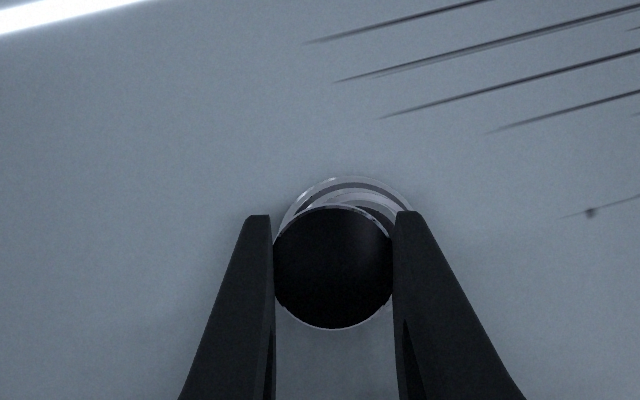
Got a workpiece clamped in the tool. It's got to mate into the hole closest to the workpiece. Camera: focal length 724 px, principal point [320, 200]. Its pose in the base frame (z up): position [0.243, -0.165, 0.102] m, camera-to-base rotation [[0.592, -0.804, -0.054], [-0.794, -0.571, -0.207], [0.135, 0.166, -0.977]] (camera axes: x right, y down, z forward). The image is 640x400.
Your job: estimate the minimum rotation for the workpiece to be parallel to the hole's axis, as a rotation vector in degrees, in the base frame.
[5, 4, 0]

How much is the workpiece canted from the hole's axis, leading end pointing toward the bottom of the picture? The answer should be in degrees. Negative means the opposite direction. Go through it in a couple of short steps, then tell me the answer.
Leading end at [332, 264]
10 mm back along its center line: [335, 282]
If it were straight, that would be at [343, 281]
The difference has a component of 0.6 px toward the bottom of the picture
At about 6.69 px/mm, that's 0.6 / 6.69 = 0.1 mm
Its rear end leans asin(0.1 / 10) = 1° that way, so its leading end points toward the top of the picture
So: -1

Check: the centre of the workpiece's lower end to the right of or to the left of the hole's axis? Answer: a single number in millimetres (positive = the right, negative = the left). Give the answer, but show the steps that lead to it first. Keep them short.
Leading end at [332, 264], hole at [357, 258]
Gap along the axis ≈ 22.1 mm
Pushed straight in, it lands at [314, 234]
Its miss has a component of 42.5 px to the left
Scale that way ≈ 5.22 px/mm
Offset = 42.5 / 5.22 = 8.1 mm
So: -8.1

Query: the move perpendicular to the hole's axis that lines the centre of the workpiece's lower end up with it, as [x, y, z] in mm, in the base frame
[1.0, -9.4, 0.0]

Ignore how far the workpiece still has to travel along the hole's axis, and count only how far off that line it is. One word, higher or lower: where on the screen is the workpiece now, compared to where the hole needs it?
higher

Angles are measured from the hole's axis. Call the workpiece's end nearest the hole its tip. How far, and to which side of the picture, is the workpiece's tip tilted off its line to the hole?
6° to the right

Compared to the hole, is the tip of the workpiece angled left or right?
Right.
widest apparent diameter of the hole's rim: 117 px
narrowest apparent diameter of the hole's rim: 111 px
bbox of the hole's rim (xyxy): [298, 200, 413, 314]
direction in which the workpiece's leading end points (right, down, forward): [-0.02, -0.18, 0.98]
